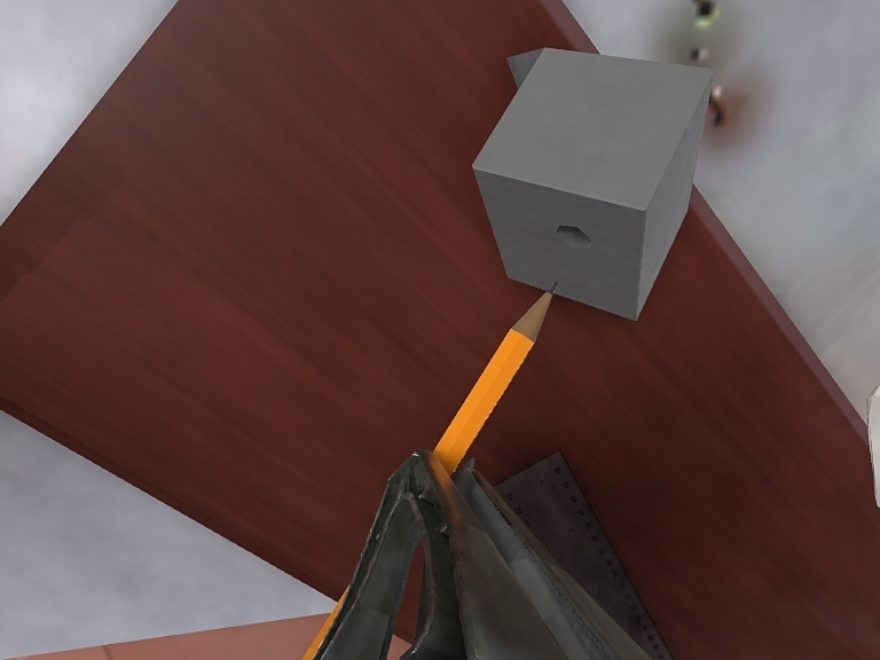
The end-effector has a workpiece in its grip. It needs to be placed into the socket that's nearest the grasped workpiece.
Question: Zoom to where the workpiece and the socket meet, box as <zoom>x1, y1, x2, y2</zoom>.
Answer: <zoom>440, 210, 650, 420</zoom>
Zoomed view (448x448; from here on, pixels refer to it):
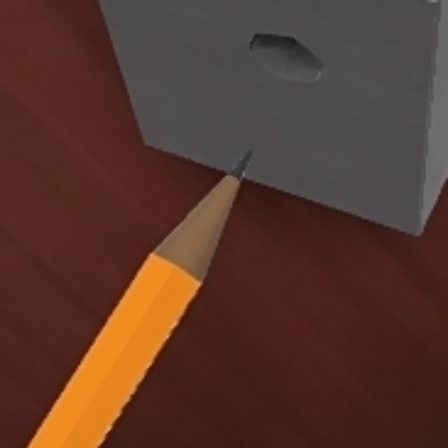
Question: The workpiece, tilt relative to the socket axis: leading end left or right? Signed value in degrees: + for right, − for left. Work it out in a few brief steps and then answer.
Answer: Leading end at (251, 150)
30 mm back along its center line: (117, 362)
If it were straight, that would be at (138, 366)
The difference has a component of 20.2 px left
At about 8.78 px/mm, that's 20.2 / 8.78 = 2.3 mm
Its rear end leans asin(2.3 / 30) = 4° that way, so its leading end points right
Answer: 4
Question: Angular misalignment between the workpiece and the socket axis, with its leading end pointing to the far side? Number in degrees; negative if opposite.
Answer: -12
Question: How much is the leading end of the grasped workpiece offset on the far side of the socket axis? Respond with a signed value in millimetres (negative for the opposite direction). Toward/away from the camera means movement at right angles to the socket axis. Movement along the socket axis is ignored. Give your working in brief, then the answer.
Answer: Leading end at (251, 150), socket at (284, 58)
Gap along the axis ≈ 11.9 mm
Pushed straight in, it lands at (292, 72)
Its miss has a component of 9.0 px to the far side
Scale that way ≈ 4.26 px/mm
Offset = 9.0 / 4.26 = 2.1 mm
Answer: 2.1
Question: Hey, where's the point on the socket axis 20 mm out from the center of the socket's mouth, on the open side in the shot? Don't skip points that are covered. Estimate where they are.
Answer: (213, 194)
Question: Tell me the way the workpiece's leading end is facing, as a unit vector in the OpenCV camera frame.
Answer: [0.54, -0.84, 0.05]
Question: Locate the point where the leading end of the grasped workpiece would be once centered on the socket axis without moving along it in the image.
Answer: (243, 137)
